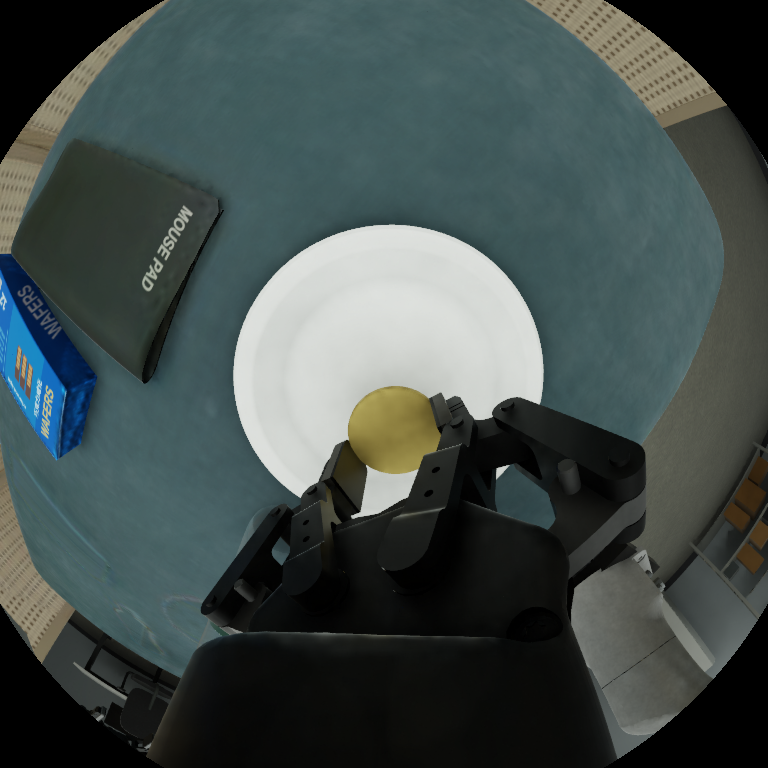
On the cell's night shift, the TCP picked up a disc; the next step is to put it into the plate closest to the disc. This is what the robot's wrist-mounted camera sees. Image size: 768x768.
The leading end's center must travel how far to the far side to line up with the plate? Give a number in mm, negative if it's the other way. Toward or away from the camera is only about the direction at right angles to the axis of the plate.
-7.6
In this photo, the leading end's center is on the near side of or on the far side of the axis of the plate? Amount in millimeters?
far side, 7.6 mm
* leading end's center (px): (395, 429)
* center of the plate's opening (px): (394, 397)
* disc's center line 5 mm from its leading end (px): (395, 434)
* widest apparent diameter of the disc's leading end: 93 px
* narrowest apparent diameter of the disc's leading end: 83 px
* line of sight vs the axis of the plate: 19.7°
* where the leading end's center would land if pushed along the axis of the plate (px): (391, 410)
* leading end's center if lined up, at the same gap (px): (399, 415)
